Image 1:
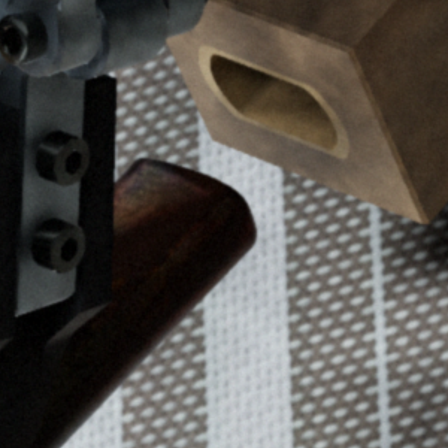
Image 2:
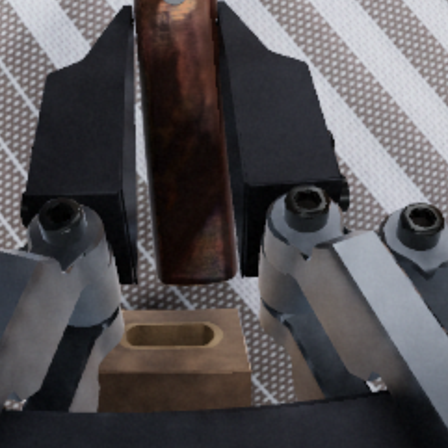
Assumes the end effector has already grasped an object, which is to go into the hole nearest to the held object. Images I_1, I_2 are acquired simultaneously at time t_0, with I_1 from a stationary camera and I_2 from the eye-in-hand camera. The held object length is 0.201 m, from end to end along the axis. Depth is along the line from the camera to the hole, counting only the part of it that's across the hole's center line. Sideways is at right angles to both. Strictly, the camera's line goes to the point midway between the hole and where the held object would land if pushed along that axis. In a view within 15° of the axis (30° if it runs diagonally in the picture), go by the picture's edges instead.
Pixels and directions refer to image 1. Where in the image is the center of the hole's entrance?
(273, 102)
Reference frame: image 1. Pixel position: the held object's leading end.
(206, 190)
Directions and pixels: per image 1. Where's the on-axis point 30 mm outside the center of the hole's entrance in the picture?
(110, 282)
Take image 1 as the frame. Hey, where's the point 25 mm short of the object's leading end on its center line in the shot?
(74, 330)
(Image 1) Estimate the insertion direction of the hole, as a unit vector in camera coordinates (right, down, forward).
[0.60, -0.68, 0.42]
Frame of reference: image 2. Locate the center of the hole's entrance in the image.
(169, 335)
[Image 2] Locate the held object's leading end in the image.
(197, 280)
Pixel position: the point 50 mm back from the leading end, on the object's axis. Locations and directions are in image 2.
(180, 56)
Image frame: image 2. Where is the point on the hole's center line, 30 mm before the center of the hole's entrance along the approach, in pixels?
(165, 202)
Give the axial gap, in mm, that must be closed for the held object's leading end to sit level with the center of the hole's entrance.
9.3 mm
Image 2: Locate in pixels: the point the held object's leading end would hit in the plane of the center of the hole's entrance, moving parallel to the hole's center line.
(198, 317)
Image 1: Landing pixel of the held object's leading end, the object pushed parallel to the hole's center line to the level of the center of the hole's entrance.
(255, 135)
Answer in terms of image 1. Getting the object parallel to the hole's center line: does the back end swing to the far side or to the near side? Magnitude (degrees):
Far side, 5.8°
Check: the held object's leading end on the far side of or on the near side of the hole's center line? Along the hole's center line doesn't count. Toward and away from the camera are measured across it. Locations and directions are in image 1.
Far side
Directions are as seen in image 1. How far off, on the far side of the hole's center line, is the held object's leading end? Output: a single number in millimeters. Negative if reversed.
+10.5
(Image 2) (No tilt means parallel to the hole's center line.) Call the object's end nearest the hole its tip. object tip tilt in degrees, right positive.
3.2
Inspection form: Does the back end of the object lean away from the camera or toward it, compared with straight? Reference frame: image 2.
The back end leans 4.9° toward the camera.
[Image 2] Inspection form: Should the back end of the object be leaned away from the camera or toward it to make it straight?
The back end should be leaned 4.9° away from the camera.
